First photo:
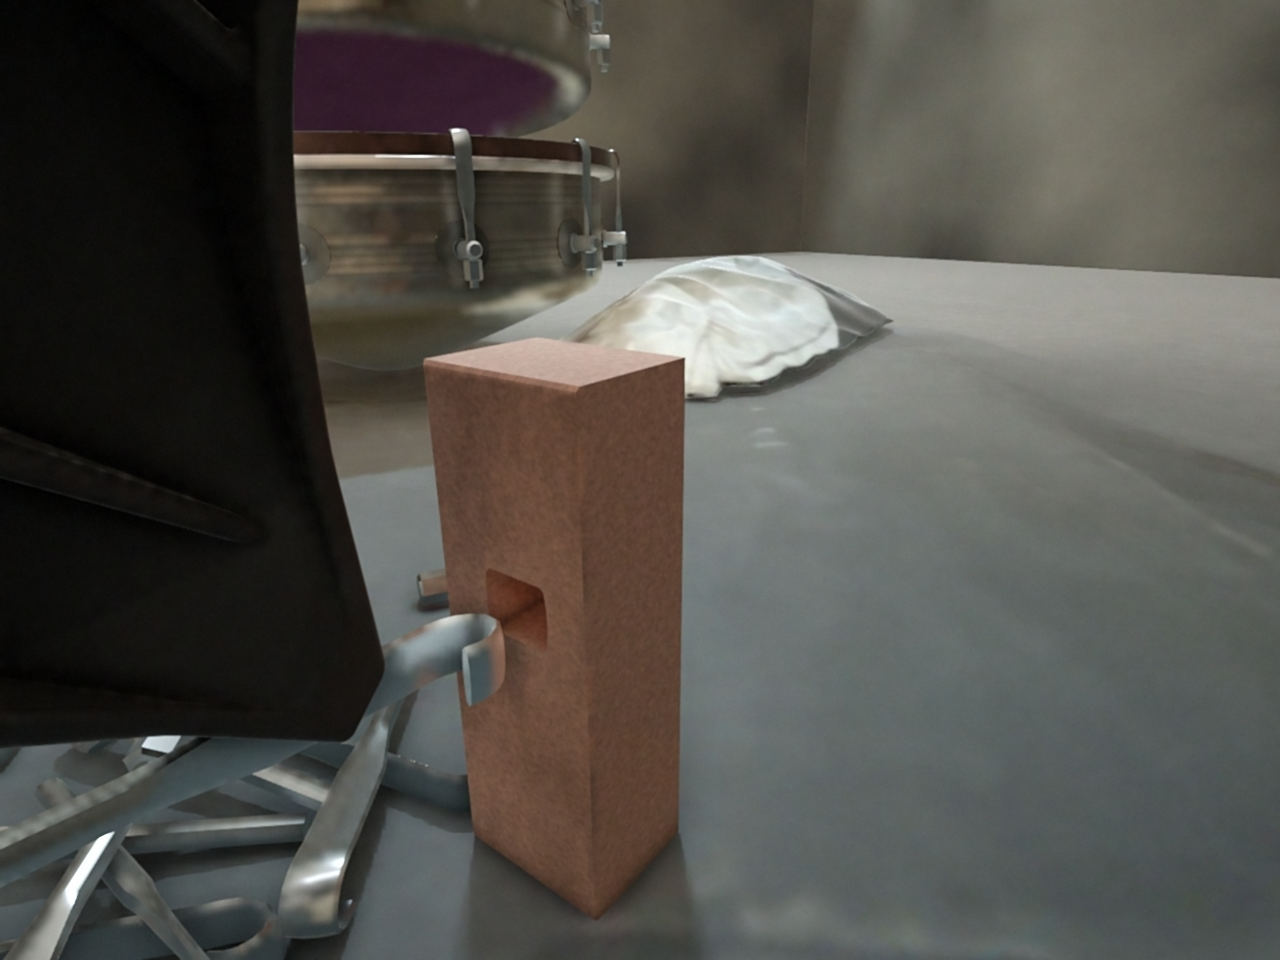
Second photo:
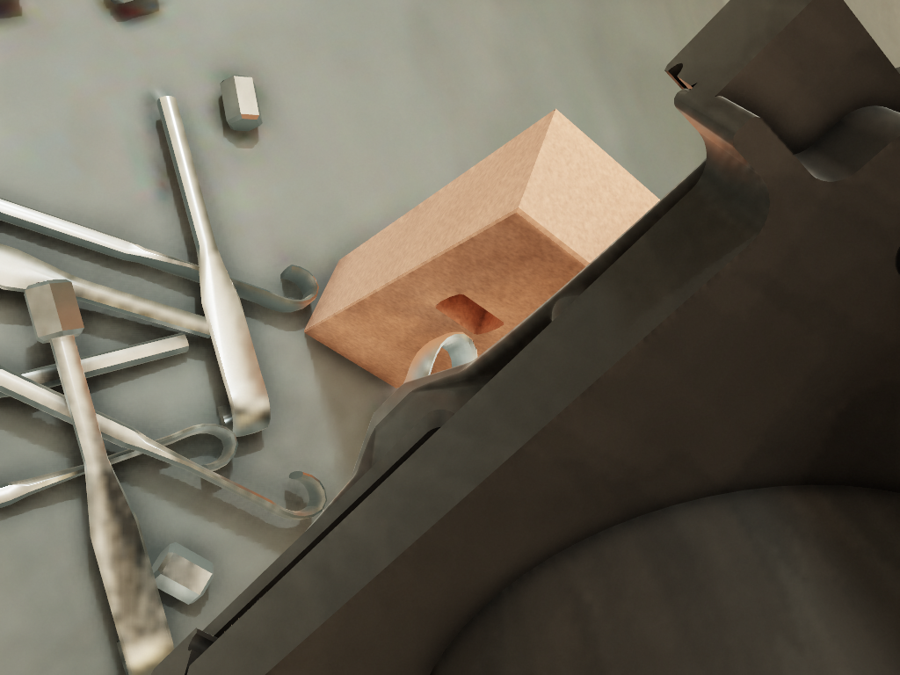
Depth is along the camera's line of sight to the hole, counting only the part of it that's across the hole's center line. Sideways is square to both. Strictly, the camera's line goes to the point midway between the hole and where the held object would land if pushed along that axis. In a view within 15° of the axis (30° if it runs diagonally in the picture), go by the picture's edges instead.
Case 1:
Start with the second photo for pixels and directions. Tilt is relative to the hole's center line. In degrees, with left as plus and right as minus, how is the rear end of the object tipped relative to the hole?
+3°
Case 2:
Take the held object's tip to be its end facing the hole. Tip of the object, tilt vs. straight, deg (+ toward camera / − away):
-3°
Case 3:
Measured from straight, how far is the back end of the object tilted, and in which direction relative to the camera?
3°, toward the camera
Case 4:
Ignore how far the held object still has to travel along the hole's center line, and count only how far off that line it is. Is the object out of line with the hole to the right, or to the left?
left
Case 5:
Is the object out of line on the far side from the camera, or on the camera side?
On the far side from the camera, 3.5 mm.
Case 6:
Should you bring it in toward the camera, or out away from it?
In toward the camera
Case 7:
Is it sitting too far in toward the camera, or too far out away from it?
Too far out away from it
